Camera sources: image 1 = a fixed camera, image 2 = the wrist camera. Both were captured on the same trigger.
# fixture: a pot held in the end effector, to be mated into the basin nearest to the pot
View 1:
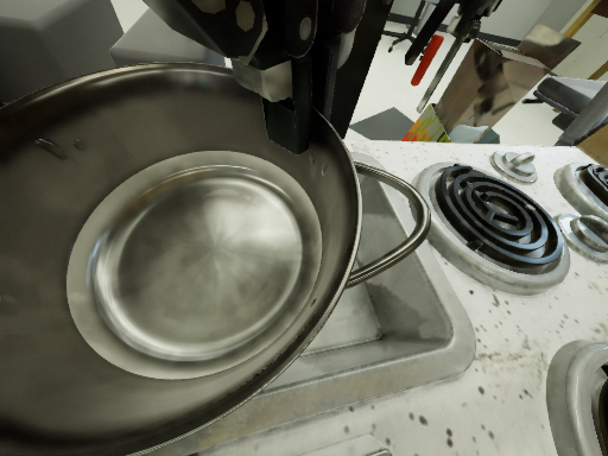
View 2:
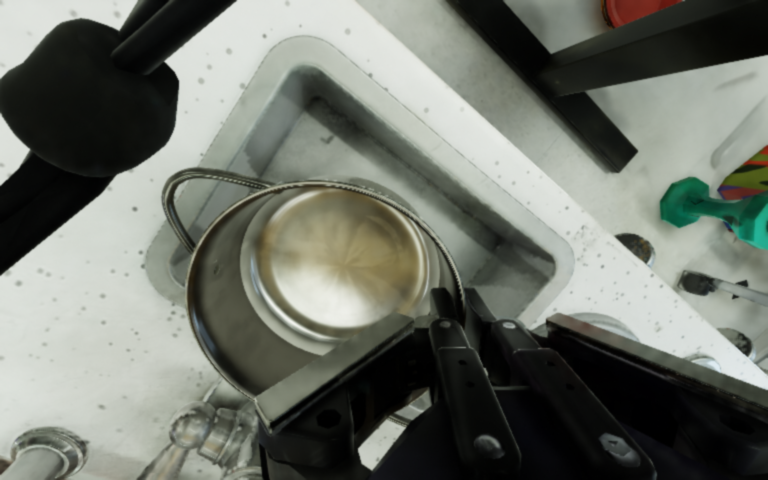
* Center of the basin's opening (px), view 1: (257, 242)
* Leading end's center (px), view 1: (215, 248)
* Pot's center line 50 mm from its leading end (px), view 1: (175, 201)
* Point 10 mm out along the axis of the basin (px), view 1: (256, 234)
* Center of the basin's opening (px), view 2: (378, 269)
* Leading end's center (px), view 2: (343, 265)
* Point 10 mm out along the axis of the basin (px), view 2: (379, 275)
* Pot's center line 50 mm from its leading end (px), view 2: (329, 306)
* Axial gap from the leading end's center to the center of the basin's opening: 10 mm
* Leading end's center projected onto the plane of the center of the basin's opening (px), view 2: (342, 259)
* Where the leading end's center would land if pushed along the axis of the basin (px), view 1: (218, 256)
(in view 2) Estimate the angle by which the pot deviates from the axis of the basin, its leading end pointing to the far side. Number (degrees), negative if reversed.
-1.5
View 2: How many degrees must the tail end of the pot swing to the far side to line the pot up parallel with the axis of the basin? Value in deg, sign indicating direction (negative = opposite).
-1.5
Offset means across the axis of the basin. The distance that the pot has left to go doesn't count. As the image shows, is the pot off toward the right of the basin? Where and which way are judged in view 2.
No
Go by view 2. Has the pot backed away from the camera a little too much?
No
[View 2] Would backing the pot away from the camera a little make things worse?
No
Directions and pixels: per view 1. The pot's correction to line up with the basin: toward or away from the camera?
Away
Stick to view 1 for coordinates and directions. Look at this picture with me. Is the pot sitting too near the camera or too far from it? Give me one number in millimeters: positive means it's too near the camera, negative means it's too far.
+4 mm
